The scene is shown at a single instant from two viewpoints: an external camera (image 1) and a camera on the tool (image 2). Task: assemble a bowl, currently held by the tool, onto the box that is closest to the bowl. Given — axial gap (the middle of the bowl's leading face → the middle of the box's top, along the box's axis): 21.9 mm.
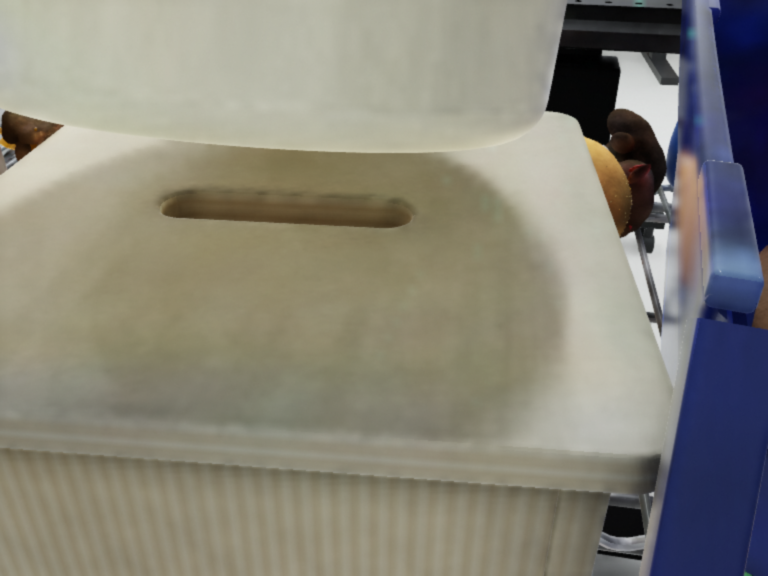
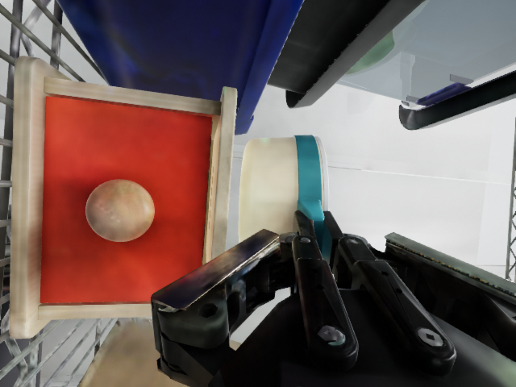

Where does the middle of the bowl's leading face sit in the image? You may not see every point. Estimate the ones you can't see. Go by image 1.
(265, 113)

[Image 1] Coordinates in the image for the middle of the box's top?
(286, 206)

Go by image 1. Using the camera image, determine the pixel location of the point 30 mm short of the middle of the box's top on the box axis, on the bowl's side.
(277, 78)

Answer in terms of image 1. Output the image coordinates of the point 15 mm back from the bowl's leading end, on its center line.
(268, 42)

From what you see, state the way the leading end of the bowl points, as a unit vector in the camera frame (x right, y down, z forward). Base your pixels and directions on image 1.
[-0.09, 0.95, 0.31]

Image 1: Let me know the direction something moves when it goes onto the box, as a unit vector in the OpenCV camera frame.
[-0.01, 0.85, 0.53]

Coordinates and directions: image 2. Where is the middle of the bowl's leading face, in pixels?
(245, 205)

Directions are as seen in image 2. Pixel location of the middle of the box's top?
(220, 200)

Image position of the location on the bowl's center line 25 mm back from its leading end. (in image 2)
(273, 206)

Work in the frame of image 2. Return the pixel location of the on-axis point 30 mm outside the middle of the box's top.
(254, 202)

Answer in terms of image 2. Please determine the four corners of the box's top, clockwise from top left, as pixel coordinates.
(238, 83), (219, 337), (212, 257), (221, 127)

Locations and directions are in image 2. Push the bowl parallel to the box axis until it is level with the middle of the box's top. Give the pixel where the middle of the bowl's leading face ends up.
(220, 204)

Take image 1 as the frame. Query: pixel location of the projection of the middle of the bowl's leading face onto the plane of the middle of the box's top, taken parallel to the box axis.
(273, 204)

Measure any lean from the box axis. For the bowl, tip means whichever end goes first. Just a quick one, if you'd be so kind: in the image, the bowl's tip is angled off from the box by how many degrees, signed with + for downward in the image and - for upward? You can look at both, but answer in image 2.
+2°

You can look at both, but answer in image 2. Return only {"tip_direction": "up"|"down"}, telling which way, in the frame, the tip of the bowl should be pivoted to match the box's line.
{"tip_direction": "up"}

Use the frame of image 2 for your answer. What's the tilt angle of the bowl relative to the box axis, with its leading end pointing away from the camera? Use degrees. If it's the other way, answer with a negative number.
14

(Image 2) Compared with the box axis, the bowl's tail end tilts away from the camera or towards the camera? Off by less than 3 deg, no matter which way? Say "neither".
Towards

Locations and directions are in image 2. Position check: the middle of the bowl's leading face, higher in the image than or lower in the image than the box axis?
Lower

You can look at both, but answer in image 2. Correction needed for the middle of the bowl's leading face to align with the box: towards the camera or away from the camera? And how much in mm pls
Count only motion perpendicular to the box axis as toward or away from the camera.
Away, 0.3 mm

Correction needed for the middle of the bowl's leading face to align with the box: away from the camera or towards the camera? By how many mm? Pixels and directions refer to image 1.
Towards, 1.4 mm

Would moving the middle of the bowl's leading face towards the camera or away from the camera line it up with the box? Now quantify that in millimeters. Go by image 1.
Towards, 1.4 mm

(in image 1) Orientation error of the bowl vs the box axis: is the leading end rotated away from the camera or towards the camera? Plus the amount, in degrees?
Towards, 13 deg
